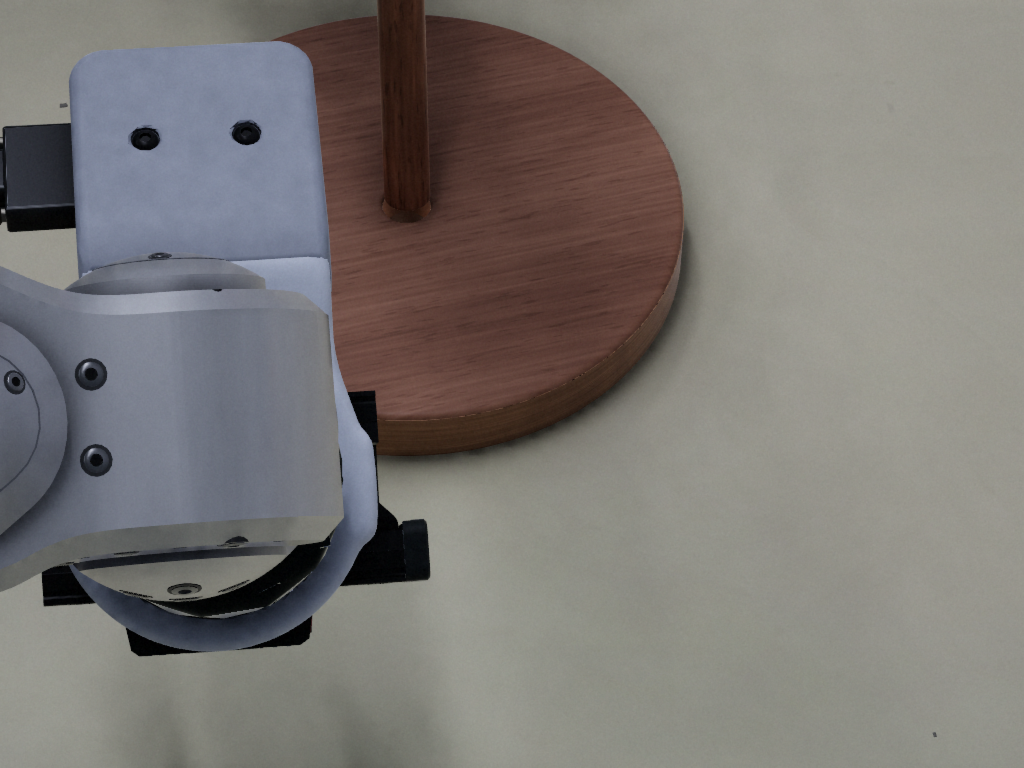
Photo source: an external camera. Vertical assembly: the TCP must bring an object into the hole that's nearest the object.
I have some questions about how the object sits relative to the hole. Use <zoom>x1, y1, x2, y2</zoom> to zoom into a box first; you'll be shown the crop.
<zoom>290, 80, 470, 260</zoom>
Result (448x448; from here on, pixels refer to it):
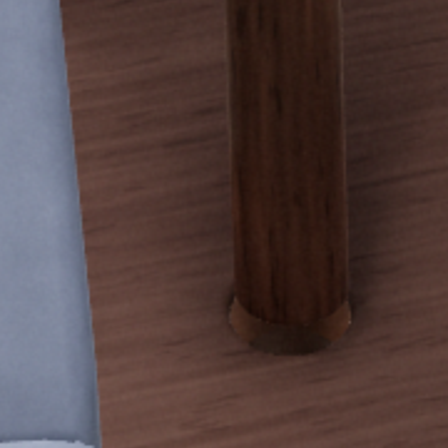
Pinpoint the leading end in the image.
[292, 294]
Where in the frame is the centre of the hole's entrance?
[290, 308]
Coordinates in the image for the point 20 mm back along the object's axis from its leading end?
[286, 137]
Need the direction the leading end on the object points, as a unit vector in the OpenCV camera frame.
[0.01, 0.77, 0.64]
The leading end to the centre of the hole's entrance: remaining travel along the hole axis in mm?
3.9 mm
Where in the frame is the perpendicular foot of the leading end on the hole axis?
[290, 282]
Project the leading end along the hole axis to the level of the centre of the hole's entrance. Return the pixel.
[292, 320]
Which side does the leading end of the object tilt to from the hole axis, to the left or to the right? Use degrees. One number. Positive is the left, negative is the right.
-1.4
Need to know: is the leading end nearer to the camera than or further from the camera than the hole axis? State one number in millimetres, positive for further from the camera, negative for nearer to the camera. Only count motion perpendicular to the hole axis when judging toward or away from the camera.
-1.7
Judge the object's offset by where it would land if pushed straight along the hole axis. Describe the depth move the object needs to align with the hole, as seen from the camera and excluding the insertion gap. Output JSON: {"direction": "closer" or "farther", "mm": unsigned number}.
{"direction": "farther", "mm": 1.7}
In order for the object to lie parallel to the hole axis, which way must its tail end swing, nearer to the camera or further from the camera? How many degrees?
10.3° nearer
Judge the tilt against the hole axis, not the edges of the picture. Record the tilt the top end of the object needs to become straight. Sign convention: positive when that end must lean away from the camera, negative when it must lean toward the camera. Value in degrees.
-10.3°
